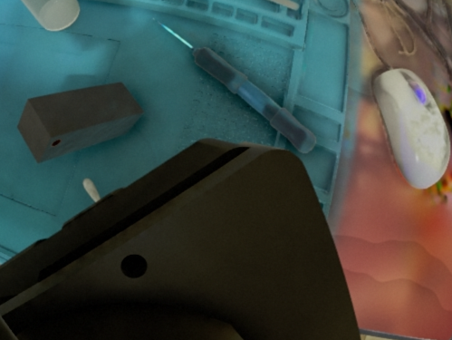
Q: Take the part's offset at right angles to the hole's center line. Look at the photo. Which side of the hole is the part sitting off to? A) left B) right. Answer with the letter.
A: B
